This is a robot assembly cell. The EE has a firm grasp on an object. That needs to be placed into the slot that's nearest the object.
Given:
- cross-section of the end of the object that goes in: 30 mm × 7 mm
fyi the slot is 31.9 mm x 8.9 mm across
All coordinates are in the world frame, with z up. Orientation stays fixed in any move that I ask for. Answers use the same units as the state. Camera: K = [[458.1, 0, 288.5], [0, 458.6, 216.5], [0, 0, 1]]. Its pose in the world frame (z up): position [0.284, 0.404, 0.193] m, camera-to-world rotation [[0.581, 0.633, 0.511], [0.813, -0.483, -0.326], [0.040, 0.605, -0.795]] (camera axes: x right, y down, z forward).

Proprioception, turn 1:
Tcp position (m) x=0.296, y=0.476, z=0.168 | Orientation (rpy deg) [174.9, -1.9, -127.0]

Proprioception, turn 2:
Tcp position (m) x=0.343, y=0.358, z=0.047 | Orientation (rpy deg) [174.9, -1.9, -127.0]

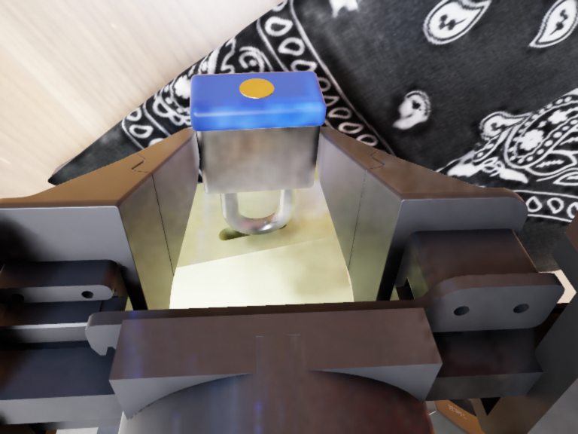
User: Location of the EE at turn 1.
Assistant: x=0.296, y=0.476, z=0.168

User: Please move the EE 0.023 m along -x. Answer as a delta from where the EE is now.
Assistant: x=-0.023, y=0.000, z=0.000

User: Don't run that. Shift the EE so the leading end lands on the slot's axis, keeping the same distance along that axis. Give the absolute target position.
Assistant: x=0.342, y=0.355, z=0.041
